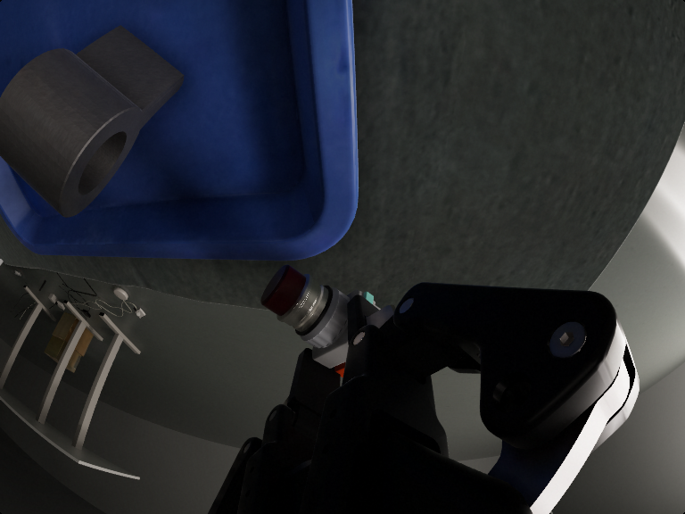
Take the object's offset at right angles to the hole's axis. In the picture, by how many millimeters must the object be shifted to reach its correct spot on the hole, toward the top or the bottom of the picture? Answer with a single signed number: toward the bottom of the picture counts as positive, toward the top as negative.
+2 mm

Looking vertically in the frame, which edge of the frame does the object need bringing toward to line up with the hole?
The bottom edge

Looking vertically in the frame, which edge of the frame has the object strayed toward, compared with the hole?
The top edge

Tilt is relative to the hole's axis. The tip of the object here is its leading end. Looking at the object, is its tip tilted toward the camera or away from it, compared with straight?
away
